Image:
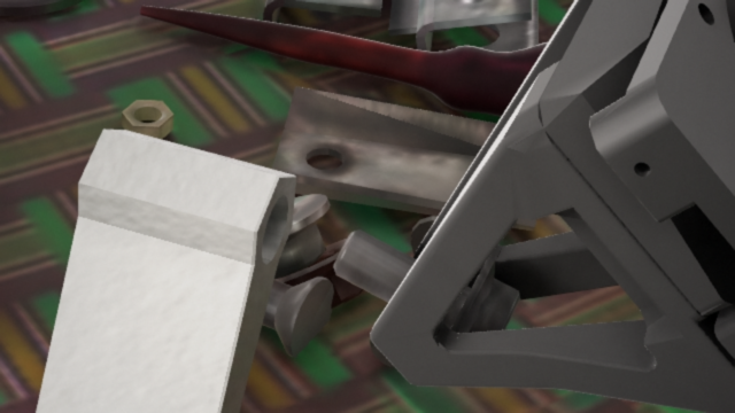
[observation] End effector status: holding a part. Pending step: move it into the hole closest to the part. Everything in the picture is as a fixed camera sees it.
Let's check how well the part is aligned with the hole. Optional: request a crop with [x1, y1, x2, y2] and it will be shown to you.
[230, 103, 540, 413]
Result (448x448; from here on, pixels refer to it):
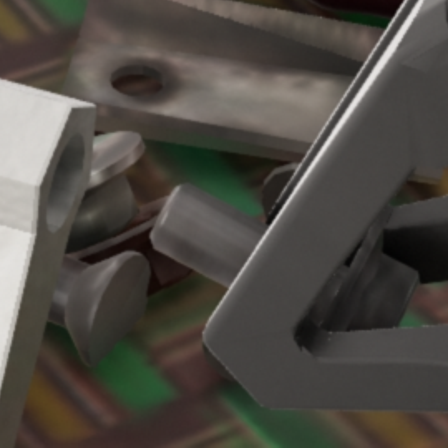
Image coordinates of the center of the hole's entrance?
(65, 182)
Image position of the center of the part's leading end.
(163, 211)
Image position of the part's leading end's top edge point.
(180, 178)
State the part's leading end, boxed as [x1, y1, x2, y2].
[145, 178, 180, 244]
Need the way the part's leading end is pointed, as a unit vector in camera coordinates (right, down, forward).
[-0.88, -0.47, 0.07]
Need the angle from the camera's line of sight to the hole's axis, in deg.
75°
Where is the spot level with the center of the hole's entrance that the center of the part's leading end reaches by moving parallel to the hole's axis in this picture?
(78, 188)
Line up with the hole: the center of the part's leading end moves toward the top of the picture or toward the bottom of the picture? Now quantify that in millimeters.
0 mm
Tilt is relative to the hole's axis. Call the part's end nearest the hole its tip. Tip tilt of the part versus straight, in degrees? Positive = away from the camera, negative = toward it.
-9°
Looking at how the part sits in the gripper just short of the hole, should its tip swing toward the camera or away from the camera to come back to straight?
Its tip should swing 9° away from the camera.
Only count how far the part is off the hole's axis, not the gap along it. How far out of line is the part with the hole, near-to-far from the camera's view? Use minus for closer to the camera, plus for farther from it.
+7 mm
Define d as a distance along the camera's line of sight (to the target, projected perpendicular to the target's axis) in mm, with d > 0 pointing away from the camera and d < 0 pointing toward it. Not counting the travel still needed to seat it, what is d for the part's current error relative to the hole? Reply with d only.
7
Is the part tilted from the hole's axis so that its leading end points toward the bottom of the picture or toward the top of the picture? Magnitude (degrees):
up, 12°
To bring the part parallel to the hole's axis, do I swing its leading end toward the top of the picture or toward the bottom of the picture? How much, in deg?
down, 12°
